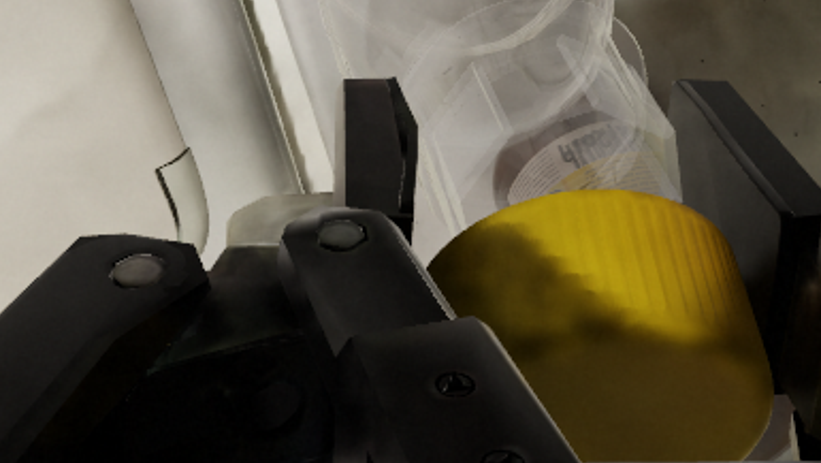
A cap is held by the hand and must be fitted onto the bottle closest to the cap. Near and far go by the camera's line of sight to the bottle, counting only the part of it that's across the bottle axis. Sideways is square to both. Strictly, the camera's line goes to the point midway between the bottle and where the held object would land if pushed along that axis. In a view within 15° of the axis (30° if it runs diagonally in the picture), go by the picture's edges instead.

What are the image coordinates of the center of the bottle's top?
[568, 202]

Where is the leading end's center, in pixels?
[574, 296]

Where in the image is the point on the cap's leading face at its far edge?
[618, 382]

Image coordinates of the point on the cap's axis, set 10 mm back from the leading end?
[590, 375]

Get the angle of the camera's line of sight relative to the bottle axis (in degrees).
46

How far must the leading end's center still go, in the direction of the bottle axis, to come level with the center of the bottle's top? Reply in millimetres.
14.0 mm

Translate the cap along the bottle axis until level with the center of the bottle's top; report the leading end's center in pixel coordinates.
[534, 211]

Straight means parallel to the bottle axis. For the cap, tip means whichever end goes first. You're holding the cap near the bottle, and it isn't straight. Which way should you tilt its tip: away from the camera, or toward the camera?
away

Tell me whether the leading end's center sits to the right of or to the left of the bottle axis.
left

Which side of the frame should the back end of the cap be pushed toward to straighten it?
Right

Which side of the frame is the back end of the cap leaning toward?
Left
